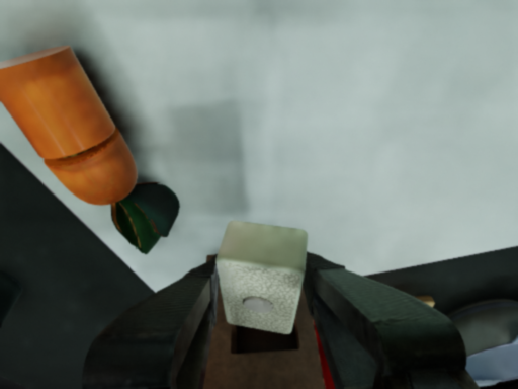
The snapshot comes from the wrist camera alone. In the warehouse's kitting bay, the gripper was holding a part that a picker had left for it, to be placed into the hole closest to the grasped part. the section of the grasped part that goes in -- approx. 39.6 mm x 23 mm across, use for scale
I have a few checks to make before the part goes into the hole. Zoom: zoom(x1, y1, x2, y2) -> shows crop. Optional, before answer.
zoom(170, 199, 360, 389)
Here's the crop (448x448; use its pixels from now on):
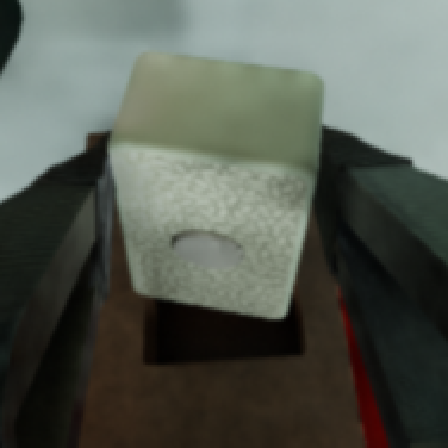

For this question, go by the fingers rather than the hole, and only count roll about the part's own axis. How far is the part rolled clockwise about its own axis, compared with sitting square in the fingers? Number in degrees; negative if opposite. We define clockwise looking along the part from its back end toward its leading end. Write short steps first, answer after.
Across its leading end, its midline runs from [147, 252] to [286, 276]
Square in the fingers, that would run from [145, 268] to [286, 260]
So it's rolled about 13° clockwise
Answer: 13

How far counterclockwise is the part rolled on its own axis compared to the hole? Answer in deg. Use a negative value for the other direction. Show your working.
Across its leading end, its midline runs from [147, 252] to [286, 276]
Matched to the hole, that would run from [145, 267] to [286, 261]
So it's rolled about 13° clockwise
Answer: -13

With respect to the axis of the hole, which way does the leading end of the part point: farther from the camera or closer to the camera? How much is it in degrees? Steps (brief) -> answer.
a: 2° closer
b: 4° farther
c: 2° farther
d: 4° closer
If it were straight, the part would be seen about 27° from end-on
It's seen about 23° from end-on
Its back end leans 27 - 23 = 4° closer to the camera, so its leading end points farther from the camera
Answer: b

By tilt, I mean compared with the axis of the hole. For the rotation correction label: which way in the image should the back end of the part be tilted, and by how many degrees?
Left, 3°

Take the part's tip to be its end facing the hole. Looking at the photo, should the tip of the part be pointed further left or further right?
It should be pointed further right.

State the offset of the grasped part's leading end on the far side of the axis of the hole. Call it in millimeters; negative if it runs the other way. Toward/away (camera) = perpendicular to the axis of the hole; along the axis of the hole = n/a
0.3

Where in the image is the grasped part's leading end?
[216, 264]

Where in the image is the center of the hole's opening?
[222, 308]

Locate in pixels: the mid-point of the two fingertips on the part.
[210, 135]

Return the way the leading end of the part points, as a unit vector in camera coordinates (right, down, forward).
[0.02, 0.70, 0.72]

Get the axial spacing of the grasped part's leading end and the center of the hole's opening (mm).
25.1

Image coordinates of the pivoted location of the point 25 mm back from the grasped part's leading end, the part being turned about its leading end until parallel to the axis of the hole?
[208, 213]

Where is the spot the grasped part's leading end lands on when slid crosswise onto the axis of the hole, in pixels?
[215, 265]

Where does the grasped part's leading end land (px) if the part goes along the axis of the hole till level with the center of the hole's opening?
[222, 307]
